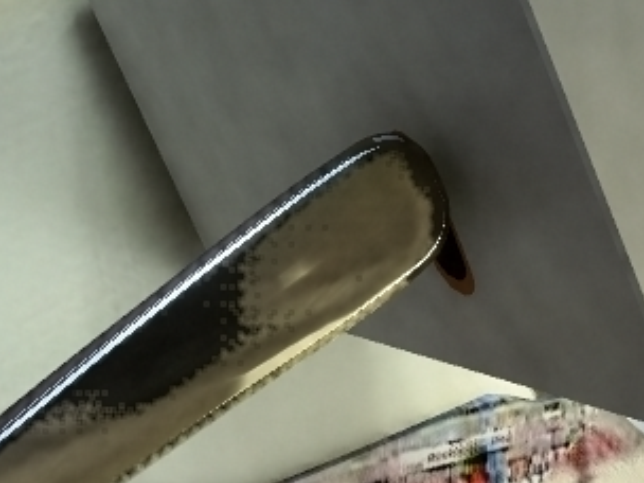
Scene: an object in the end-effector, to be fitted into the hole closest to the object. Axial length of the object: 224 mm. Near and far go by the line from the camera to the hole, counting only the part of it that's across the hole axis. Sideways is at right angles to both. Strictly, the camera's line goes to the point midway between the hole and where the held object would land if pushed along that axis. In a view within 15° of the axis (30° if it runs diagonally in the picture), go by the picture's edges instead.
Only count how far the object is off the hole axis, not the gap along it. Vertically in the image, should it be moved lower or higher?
Lower
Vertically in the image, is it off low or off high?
High
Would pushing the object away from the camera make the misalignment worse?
No
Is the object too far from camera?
No
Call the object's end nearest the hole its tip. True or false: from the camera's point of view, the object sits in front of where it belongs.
True
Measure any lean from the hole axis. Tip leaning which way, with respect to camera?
Toward the camera.
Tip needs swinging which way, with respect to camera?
Away from the camera.
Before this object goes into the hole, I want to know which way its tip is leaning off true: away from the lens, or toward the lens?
Toward the lens
